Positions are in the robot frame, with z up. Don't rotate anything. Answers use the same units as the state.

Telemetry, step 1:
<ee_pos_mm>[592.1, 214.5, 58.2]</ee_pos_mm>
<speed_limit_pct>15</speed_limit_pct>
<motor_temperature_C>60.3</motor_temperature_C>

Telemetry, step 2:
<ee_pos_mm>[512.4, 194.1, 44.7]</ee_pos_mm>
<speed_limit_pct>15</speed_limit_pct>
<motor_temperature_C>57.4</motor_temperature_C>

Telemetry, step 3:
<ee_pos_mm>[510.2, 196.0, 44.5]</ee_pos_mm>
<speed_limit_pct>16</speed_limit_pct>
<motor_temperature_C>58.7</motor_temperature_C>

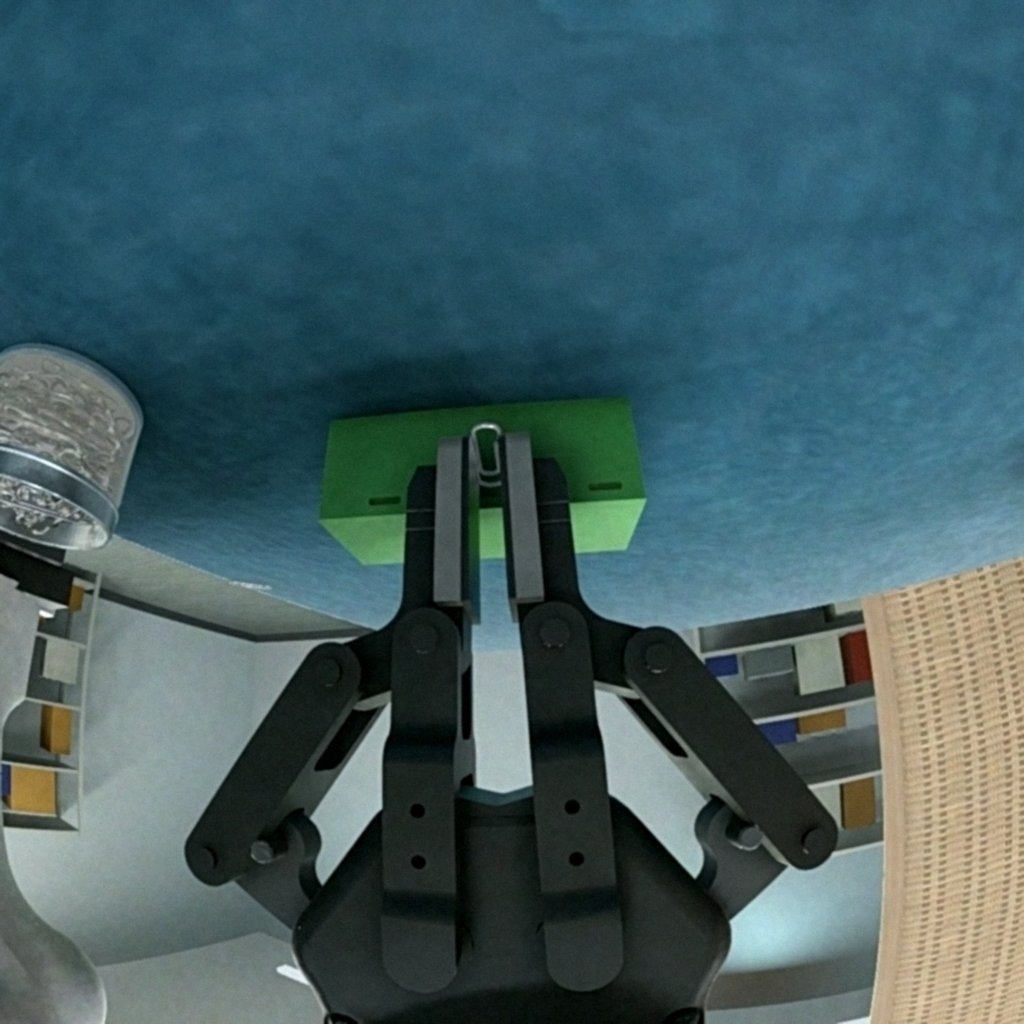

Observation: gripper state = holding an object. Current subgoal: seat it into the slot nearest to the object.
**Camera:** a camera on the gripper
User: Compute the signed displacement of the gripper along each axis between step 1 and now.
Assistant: [-81.9, -18.5, -13.7]
